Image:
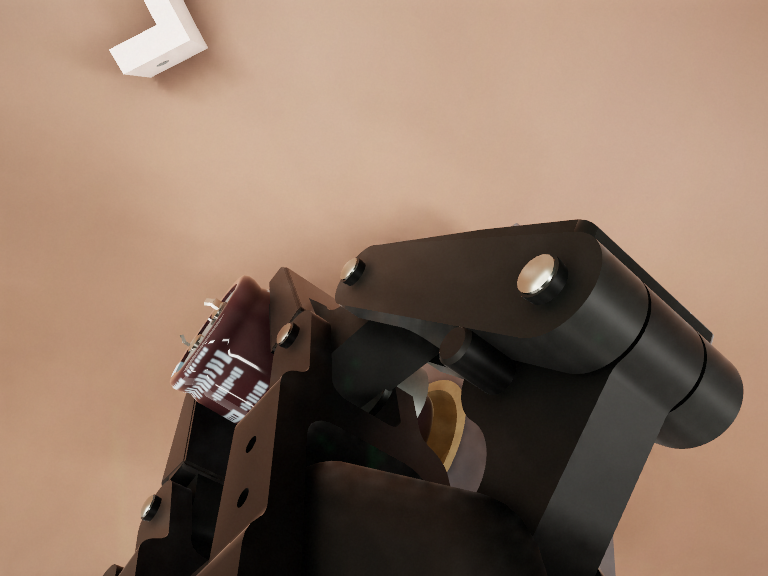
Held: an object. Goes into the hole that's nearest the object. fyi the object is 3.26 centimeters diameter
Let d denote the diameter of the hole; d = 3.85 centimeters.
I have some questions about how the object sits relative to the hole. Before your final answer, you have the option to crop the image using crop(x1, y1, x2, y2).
crop(120, 186, 510, 576)
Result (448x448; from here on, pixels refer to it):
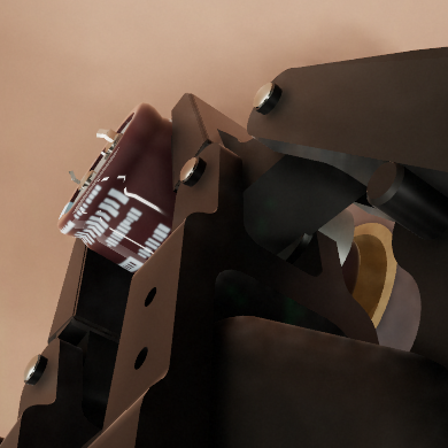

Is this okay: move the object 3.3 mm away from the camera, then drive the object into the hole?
No. That move goes the wrong way. Move the object 3.3 mm toward the camera. Then guide it straight in.

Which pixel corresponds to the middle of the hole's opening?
[331, 305]

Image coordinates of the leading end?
[318, 297]

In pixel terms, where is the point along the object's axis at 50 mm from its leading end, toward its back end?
[141, 187]

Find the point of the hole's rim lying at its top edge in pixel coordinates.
[372, 235]

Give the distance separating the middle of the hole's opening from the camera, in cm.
16.3 cm

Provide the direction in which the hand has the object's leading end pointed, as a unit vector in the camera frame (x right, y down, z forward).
[0.78, 0.56, 0.28]

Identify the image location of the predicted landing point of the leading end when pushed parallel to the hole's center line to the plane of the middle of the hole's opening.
[325, 301]
